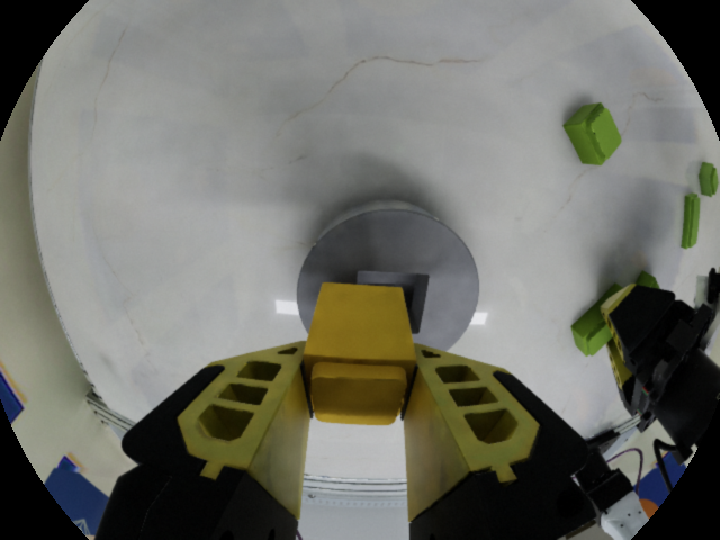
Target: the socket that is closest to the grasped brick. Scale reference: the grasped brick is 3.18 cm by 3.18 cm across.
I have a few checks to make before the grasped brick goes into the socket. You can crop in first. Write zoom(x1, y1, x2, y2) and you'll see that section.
zoom(250, 180, 490, 420)
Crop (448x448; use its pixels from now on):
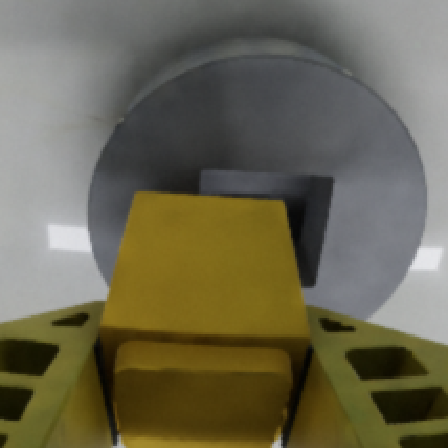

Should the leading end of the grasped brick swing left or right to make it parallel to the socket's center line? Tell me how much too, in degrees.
1° left

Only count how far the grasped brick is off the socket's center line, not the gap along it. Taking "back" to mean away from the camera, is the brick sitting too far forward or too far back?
too far forward

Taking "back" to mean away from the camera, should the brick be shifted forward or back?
back

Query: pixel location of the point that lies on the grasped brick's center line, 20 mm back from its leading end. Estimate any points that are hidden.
[202, 318]

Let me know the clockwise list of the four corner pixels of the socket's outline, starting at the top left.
[200, 169], [334, 176], [314, 287], [194, 283]

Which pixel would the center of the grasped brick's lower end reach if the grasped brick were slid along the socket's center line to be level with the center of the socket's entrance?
[205, 223]

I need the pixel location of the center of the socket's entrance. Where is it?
[262, 233]

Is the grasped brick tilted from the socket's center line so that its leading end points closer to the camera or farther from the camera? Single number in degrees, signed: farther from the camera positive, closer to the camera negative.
-7

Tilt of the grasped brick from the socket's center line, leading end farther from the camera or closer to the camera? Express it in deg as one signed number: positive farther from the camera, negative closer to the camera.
-7

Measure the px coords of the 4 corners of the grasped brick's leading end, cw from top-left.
[134, 190], [285, 199], [265, 308], [136, 300]

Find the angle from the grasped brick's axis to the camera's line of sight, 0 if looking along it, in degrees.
39

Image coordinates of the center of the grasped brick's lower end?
[205, 255]

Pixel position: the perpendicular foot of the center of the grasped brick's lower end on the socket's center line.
[268, 265]
